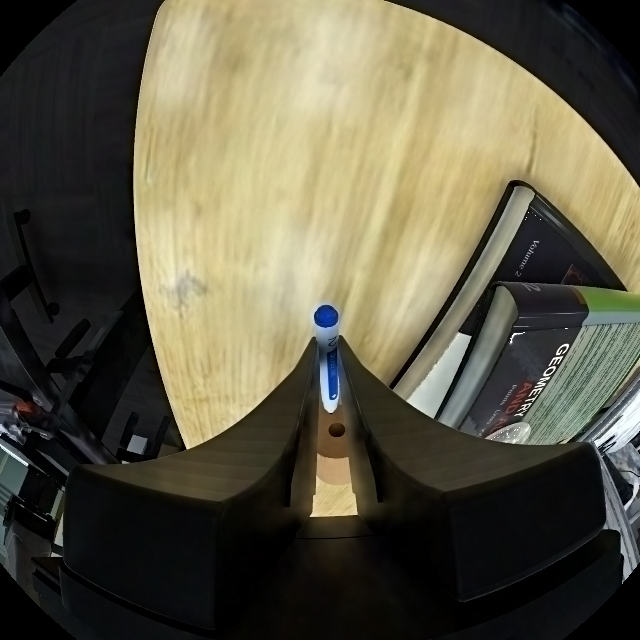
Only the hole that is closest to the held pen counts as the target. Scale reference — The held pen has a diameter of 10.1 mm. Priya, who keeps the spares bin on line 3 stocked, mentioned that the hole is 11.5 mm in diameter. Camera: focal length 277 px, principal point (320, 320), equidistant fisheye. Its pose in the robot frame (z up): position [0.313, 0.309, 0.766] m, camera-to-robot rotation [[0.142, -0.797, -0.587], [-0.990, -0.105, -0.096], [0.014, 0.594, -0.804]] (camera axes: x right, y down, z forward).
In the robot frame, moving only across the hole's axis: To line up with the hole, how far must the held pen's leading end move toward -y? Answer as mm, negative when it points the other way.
+3

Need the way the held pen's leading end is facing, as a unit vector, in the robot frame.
[-0.97, -0.19, -0.16]

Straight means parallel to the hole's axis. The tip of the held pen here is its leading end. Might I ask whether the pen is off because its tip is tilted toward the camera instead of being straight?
No

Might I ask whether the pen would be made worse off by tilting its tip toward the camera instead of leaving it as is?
No

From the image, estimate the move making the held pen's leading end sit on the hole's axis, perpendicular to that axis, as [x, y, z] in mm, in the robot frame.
[0.7, -3.3, 9.5]

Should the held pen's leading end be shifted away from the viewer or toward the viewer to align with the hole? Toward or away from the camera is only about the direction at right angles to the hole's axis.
toward

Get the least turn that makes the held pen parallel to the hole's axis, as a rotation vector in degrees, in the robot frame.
[-2, 9, 1]

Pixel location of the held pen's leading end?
(330, 413)

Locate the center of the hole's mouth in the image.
(336, 429)

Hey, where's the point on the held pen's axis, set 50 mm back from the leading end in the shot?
(329, 374)

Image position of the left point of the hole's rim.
(328, 430)

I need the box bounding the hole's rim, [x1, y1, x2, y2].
[328, 422, 345, 437]

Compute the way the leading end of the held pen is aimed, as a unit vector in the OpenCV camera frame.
[0.05, 0.69, 0.72]

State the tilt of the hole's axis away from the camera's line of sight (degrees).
30.6 degrees

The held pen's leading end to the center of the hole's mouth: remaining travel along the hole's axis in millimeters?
7 mm

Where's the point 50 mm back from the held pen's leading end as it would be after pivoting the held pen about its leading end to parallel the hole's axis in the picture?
(327, 362)

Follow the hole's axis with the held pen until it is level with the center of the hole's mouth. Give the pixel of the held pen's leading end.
(331, 418)
